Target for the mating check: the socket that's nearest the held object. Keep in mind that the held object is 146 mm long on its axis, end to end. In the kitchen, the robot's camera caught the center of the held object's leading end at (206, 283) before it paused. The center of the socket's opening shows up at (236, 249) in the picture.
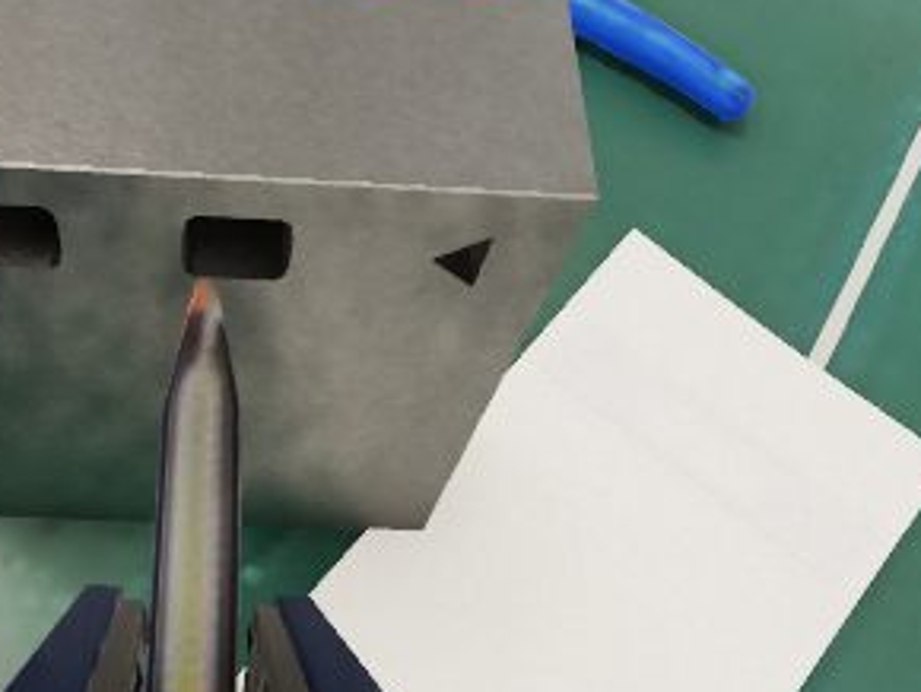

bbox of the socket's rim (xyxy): [181, 214, 296, 281]
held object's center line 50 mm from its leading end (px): (193, 635)
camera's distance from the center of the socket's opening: 14.1 cm
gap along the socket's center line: 13 mm
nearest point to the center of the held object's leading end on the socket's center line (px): (235, 320)
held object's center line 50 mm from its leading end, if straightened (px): (195, 630)
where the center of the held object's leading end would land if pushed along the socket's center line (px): (208, 210)
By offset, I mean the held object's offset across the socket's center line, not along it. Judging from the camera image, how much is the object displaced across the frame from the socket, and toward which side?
4 mm toward the left
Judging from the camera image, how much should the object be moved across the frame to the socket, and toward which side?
4 mm toward the right
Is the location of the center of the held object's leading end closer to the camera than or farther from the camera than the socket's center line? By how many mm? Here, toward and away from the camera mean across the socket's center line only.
closer, 6 mm
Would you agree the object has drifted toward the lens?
Yes
